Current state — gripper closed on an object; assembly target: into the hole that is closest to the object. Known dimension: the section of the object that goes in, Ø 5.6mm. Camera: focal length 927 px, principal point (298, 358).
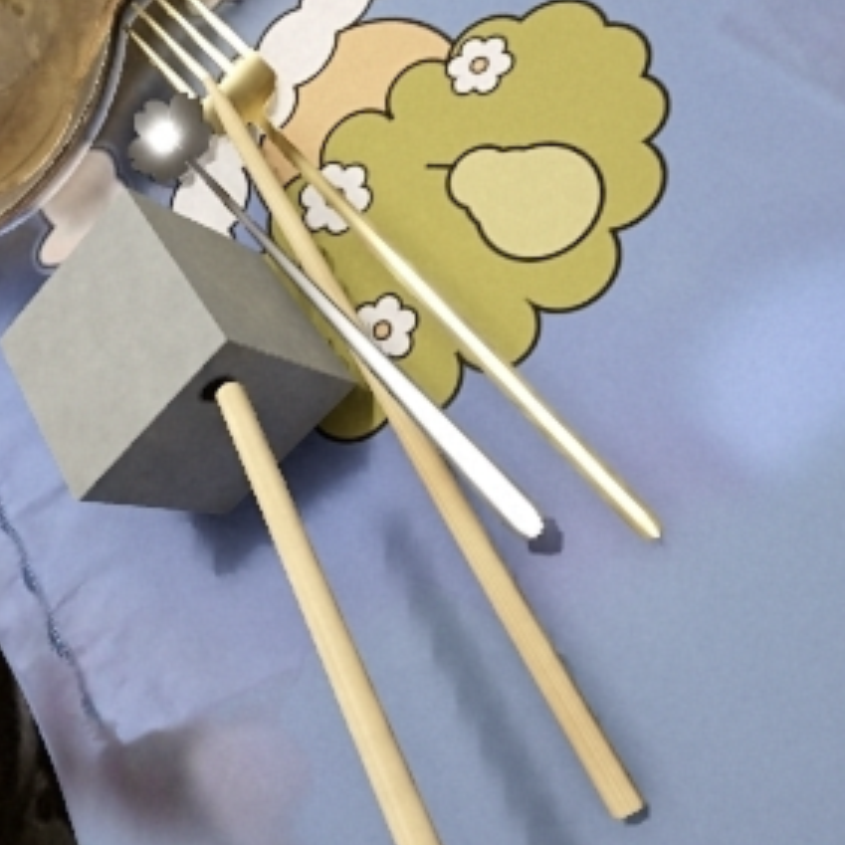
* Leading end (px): (228, 388)
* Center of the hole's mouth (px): (216, 389)
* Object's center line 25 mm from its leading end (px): (274, 499)
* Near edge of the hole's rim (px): (211, 381)
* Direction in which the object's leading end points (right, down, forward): [-0.37, -0.76, 0.53]
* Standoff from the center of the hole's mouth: 9.6 mm
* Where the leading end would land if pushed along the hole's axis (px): (205, 353)
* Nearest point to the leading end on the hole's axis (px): (238, 423)
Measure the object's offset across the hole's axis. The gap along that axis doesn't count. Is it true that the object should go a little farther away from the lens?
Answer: Yes
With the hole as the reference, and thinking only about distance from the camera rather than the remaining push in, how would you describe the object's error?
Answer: Closer to the camera than the target
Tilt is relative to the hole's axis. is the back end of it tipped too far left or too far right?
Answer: left
